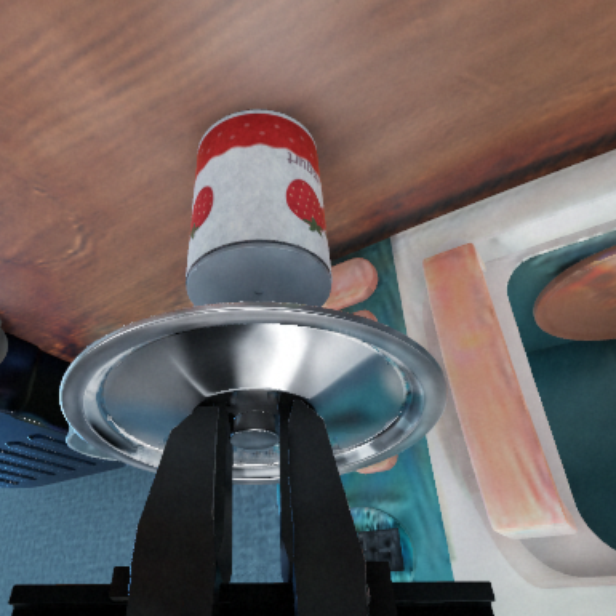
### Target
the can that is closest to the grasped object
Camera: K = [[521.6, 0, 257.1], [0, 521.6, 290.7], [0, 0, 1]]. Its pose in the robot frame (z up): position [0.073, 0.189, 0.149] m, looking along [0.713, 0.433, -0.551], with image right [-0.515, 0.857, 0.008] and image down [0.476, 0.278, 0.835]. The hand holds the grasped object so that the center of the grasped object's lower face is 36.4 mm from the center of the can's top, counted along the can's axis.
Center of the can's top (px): (259, 292)
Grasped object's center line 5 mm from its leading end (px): (254, 424)
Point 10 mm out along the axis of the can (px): (259, 320)
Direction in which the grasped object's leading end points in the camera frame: [-0.01, -0.77, 0.63]
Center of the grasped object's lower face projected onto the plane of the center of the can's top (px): (253, 294)
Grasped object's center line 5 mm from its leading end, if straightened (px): (254, 425)
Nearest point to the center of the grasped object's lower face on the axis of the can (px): (260, 405)

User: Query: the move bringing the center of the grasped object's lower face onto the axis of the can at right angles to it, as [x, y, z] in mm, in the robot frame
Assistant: [-1.6, 1.0, 0.0]

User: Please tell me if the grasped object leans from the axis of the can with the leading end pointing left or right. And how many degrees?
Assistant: 0.2° left

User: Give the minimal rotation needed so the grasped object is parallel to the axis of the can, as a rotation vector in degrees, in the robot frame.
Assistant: [-3, 5, 0]

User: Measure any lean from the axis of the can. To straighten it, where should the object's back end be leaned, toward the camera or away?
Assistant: It should be leaned away from the camera.

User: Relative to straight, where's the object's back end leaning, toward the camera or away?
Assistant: It's leaning toward the camera.

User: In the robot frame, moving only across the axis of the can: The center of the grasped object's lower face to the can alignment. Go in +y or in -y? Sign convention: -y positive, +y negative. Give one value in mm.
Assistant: -1.0
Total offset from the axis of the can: 1.8 mm
